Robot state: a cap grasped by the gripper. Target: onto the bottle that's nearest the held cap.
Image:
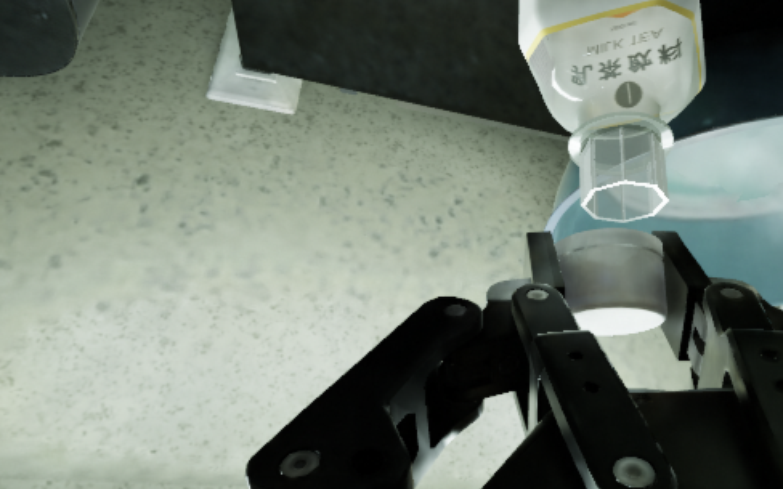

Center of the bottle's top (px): (624, 203)
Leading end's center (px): (605, 248)
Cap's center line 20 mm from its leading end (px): (609, 316)
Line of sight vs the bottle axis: 61°
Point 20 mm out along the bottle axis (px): (627, 262)
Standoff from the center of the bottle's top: 18.5 mm
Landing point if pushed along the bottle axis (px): (602, 192)
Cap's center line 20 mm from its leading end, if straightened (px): (608, 315)
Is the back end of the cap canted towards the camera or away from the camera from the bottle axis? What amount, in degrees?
Away, 4°
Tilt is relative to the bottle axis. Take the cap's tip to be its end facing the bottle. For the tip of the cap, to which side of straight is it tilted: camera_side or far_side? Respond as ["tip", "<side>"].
["tip", "camera_side"]
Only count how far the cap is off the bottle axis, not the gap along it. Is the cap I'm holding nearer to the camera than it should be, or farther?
It's nearer than it should be.
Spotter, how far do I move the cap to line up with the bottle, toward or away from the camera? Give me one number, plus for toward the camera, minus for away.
-7.4 mm
